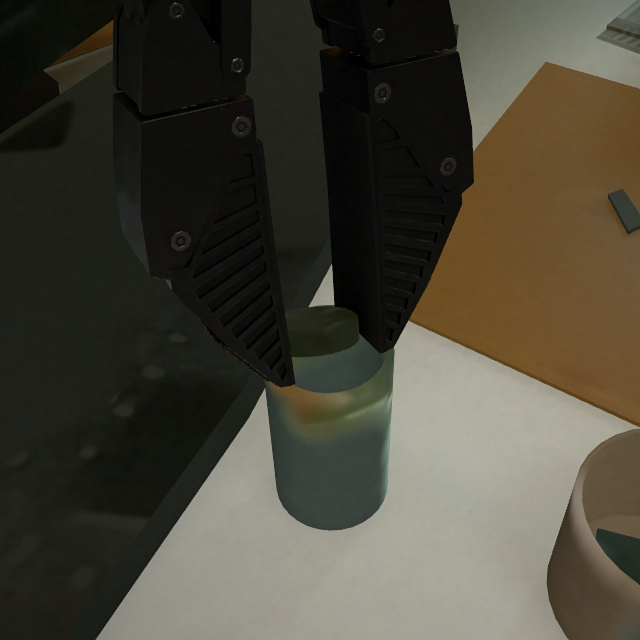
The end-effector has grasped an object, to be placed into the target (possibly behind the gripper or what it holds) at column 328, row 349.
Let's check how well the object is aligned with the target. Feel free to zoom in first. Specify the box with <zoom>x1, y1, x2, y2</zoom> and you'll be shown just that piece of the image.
<zoom>200, 240, 430, 470</zoom>
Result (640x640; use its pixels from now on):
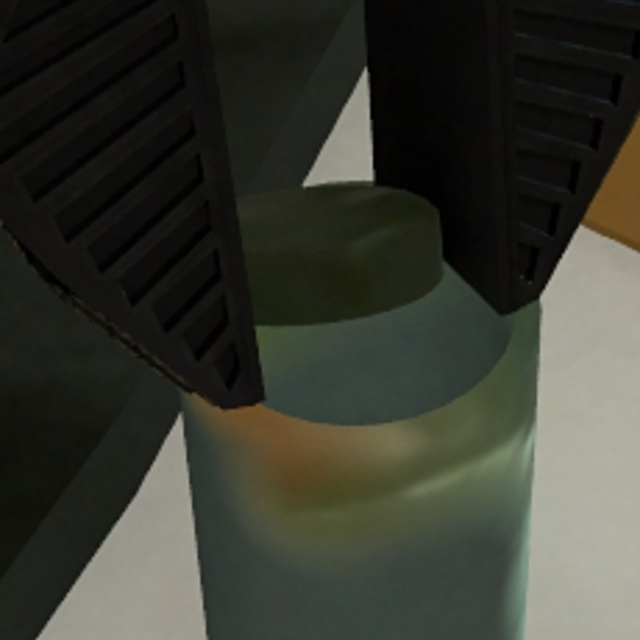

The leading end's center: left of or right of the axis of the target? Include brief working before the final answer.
Leading end at (313,285), target at (356,304)
Gap along the axis ≈ 7.2 mm
Pushed straight in, it lands at (316,335)
Its miss has a component of 41.4 px left
Scale that way ≈ 9.81 px/mm
Offset = 41.4 / 9.81 = 4.2 mm
So: left

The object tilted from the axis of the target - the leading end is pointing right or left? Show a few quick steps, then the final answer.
Leading end at (313,285)
10 mm back along its center line: (304,188)
If it were straight, that would be at (310,212)
The difference has a component of 5.4 px left
At about 10.31 px/mm, that's 5.4 / 10.31 = 0.5 mm
Its upper end leans asin(0.5 / 10) = 3° that way, so its leading end points right
So: right

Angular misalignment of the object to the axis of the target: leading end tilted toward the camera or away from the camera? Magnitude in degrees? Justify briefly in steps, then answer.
If it were straight, the object would be seen about 44° from end-on
It's seen about 73° from end-on
Its upper end leans 73 - 44 = 29° away from the camera, so its leading end points toward the camera
So: 29° toward

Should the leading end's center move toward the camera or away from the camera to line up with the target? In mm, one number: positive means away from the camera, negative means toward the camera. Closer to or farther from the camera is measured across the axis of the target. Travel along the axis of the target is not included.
4.1

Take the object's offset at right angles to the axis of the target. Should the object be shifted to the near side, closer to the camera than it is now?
No

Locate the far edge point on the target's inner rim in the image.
(350,193)

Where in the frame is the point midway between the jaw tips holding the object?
(323,285)

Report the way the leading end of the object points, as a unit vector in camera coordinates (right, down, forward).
[0.09, 0.96, 0.27]

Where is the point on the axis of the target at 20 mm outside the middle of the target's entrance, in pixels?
(351,160)

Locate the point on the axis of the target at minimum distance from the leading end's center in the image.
(354,254)

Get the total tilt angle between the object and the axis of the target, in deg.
29
